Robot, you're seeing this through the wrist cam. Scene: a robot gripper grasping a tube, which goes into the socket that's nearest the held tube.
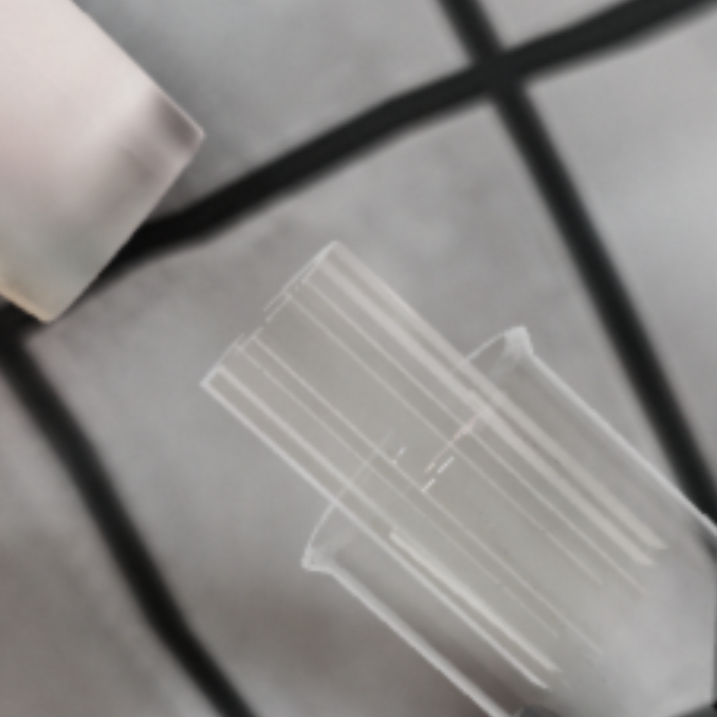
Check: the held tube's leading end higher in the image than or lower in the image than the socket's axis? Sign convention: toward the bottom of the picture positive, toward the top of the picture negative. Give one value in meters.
-0.002
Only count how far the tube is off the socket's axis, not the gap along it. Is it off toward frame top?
Yes
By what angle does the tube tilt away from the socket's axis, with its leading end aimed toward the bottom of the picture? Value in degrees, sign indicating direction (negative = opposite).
-3.3
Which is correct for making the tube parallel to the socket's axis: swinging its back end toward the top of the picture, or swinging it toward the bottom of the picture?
up
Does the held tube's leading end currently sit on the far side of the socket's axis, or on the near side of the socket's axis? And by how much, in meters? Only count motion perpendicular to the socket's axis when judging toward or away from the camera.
Hard to tell from this view: somewhere between 0.002 m to the near side and 0.014 m to the far side. A closer look or another angle would help.
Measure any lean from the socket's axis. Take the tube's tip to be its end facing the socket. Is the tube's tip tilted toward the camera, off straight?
No.
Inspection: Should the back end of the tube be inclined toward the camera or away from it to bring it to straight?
The back end should be inclined 4.0° away from the camera.
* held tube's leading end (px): (268, 312)
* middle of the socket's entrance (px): (127, 229)
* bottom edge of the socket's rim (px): (55, 316)
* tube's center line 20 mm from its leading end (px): (498, 522)
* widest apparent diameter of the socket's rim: 222 px
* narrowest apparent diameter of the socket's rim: 12 px
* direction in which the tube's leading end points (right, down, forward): [-0.71, -0.66, -0.23]
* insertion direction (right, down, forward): [-0.73, -0.61, -0.30]
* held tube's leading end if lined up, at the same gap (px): (259, 336)
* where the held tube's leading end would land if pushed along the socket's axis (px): (140, 208)
